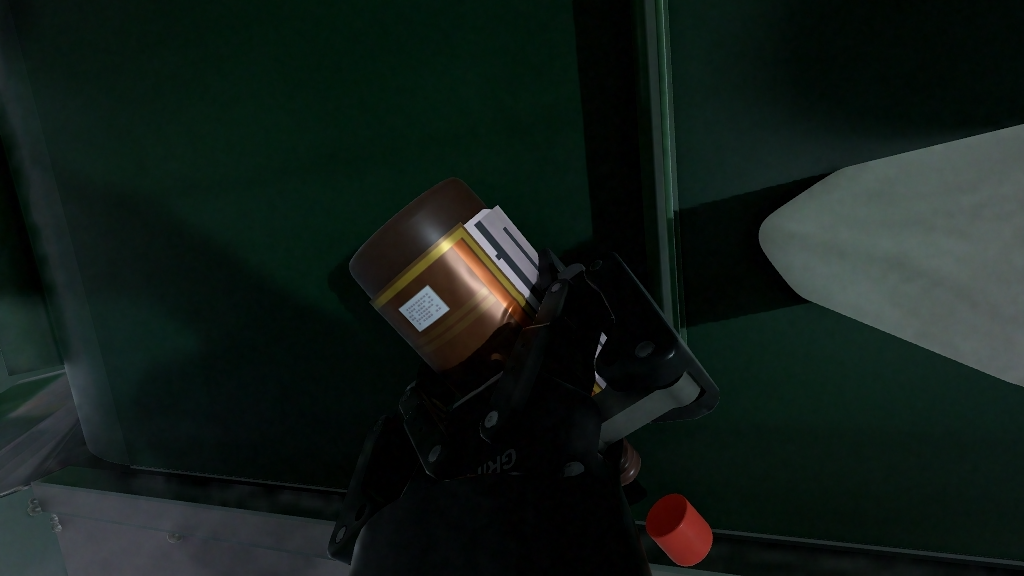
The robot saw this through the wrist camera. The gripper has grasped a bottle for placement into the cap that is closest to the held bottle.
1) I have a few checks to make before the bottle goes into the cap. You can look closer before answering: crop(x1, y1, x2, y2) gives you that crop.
crop(590, 430, 710, 550)
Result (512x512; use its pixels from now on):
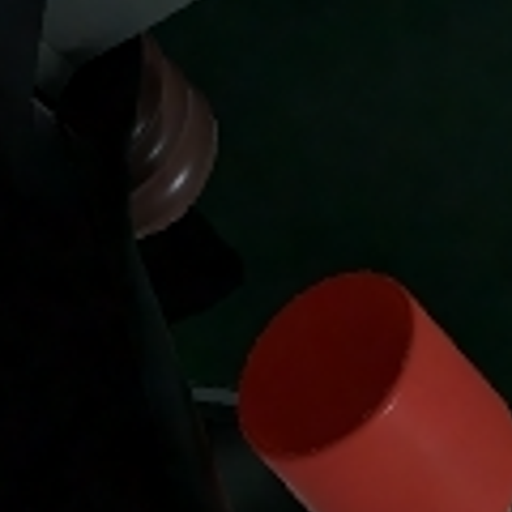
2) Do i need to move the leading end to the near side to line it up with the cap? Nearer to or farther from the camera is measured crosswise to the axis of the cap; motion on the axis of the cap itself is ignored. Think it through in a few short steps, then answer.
Leading end at [143, 164], cap at [322, 360]
Gap along the axis ≈ 28.3 mm
Pushed straight in, it lands at [291, 329]
Its miss has a component of 43.8 px to the far side
Scale that way ≈ 4.98 px/mm
Offset = 43.8 / 4.98 = 8.8 mm
Answer: Yes
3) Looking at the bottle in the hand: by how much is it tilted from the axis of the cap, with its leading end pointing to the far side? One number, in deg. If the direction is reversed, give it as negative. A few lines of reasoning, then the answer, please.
If it were straight, the bottle would be seen about 64° from end-on
It's seen about 50° from end-on
Its rear end leans 64 - 50 = 14° to the near side, so its leading end points to the far side
Answer: 14
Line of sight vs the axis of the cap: 58 deg
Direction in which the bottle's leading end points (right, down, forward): [0.64, 0.74, 0.19]
